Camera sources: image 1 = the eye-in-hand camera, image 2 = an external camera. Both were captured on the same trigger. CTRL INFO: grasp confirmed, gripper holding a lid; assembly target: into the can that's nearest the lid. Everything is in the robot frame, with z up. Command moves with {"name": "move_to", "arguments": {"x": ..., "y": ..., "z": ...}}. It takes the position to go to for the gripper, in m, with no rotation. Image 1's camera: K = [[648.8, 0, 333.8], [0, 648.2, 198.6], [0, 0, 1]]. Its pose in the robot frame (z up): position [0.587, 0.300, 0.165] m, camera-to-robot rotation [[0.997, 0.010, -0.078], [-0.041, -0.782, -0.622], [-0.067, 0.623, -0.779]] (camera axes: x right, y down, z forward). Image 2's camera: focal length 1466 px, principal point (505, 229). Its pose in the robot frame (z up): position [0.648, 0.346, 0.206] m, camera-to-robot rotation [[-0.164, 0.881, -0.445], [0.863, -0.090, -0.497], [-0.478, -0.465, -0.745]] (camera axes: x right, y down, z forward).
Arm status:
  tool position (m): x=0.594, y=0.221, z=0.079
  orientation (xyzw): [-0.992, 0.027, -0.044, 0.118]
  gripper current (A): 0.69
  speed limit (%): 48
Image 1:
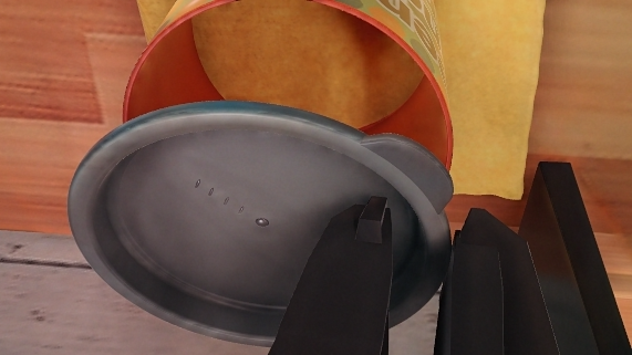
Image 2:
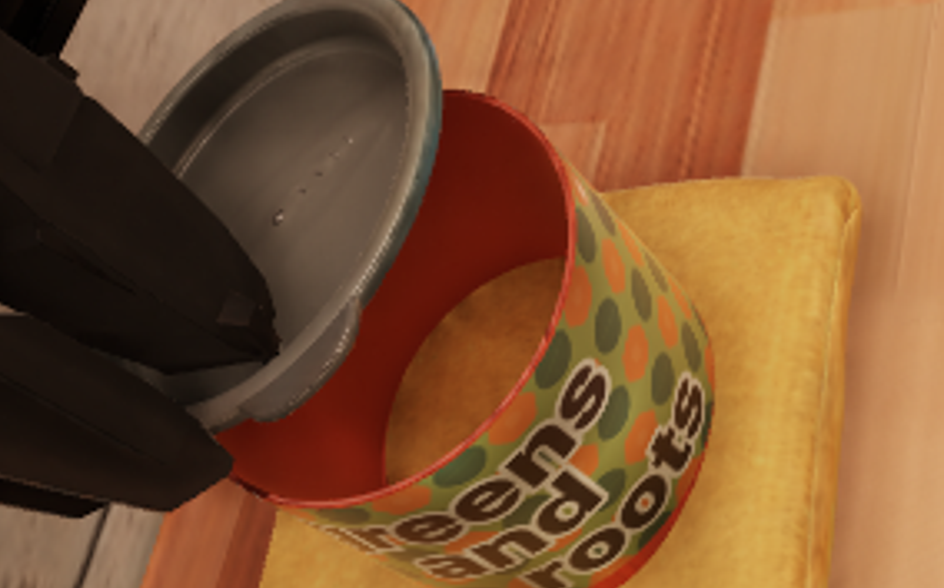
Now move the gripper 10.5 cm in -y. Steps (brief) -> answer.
Now at x=0.594, y=0.221, z=0.079
Move by x=0.000, y=-0.105, z=0.000
x: 0.594 + 0.000 = 0.594
y: 0.221 - 0.105 = 0.116
z: 0.079 + 0.000 = 0.079
So: {"name": "move_to", "arguments": {"x": 0.594, "y": 0.116, "z": 0.079}}

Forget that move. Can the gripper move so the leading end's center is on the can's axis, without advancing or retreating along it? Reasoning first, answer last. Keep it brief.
Now at x=0.594, y=0.221, z=0.079
Move by x=0.003, y=0.006, z=0.000
x: 0.594 + 0.003 = 0.597
y: 0.221 + 0.006 = 0.227
z: 0.079 + 0.000 = 0.079
So: {"name": "move_to", "arguments": {"x": 0.597, "y": 0.227, "z": 0.079}}
